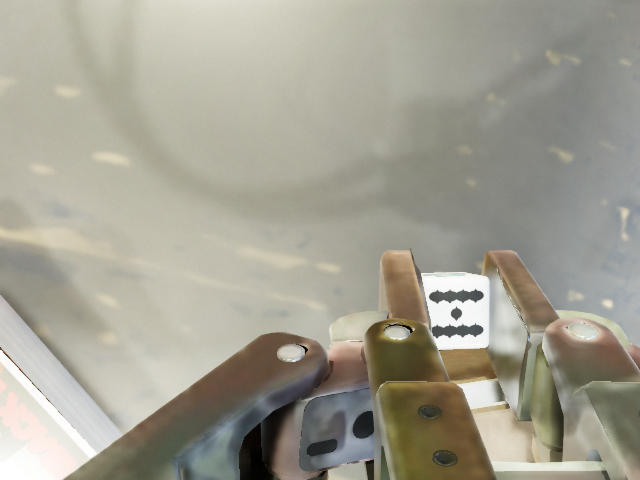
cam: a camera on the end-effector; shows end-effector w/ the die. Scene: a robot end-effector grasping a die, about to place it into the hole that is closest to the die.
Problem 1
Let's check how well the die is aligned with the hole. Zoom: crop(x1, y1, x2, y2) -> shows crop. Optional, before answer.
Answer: crop(370, 230, 590, 450)
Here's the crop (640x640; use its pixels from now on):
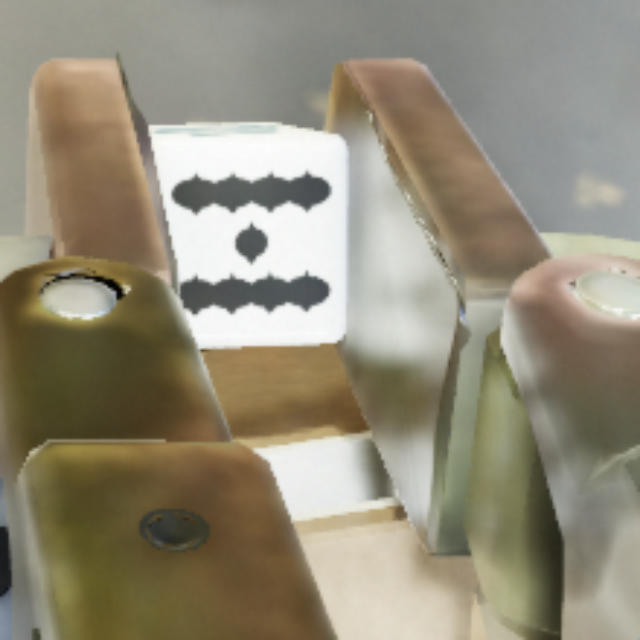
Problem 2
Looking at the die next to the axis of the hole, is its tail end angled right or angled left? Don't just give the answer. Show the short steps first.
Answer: Leading end at [218, 332]
10 mm back along its center line: [217, 204]
If it were straight, that would be at [198, 205]
The difference has a component of 19.0 px right
At about 13.01 px/mm, that's 19.0 / 13.01 = 1.5 mm
Its tail end leans asin(1.5 / 10) = 9° that way, so its leading end points left
Final answer: right
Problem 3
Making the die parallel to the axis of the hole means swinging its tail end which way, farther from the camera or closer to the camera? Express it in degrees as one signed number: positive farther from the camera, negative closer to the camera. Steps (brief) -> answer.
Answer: Leading end at [218, 332]
10 mm back along its center line: [217, 204]
If it were straight, that would be at [198, 205]
The difference has a component of 0.5 px farther from the camera
At about 1.71 px/mm, that's 0.5 / 1.71 = 0.3 mm
Its tail end leans asin(0.3 / 10) = 2° that way, so its leading end points closer to the camera
Final answer: -2
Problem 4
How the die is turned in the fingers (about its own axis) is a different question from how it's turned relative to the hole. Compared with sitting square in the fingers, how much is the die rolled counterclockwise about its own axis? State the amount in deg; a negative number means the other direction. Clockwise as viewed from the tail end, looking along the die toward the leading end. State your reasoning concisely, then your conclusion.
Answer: Across its leading end, its midline runs from [120, 335] to [315, 329]
Square in the fingers, that would run from [118, 333] to [318, 331]
So it's rolled about 8° counterclockwise
Final answer: 8
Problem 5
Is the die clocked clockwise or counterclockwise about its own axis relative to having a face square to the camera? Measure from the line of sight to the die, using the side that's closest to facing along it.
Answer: counterclockwise
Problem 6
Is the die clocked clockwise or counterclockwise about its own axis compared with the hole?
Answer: counterclockwise
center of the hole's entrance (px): [296, 479]
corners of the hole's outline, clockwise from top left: [168, 468], [383, 436], [438, 491], [198, 527]
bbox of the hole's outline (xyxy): [168, 436, 438, 527]
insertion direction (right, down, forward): [0.16, 0.99, 0.03]
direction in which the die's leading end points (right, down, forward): [0.01, 1.00, 0.02]
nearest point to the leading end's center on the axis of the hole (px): [271, 324]
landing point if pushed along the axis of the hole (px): [242, 486]
